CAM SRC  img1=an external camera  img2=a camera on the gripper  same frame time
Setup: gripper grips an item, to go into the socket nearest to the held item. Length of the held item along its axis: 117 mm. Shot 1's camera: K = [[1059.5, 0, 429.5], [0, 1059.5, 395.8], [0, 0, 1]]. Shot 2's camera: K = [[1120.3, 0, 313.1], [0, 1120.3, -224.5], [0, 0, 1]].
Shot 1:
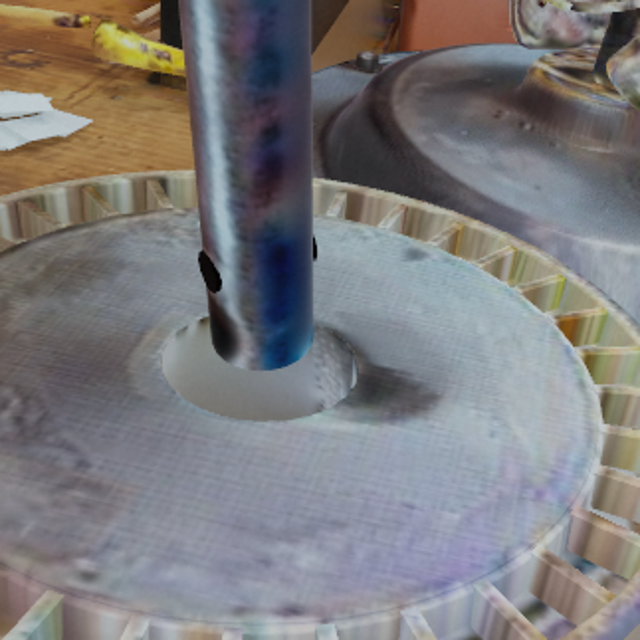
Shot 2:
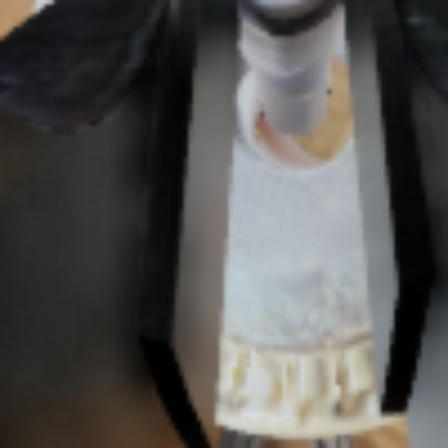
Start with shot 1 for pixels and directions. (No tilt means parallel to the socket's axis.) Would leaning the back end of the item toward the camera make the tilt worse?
Yes
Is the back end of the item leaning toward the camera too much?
Yes
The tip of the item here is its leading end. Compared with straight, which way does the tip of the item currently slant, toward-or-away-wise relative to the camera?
Away from the camera
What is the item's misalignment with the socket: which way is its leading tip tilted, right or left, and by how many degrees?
Right, 5 degrees
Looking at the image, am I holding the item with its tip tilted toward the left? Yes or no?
No
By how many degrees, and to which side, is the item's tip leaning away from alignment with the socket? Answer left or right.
5 degrees, right
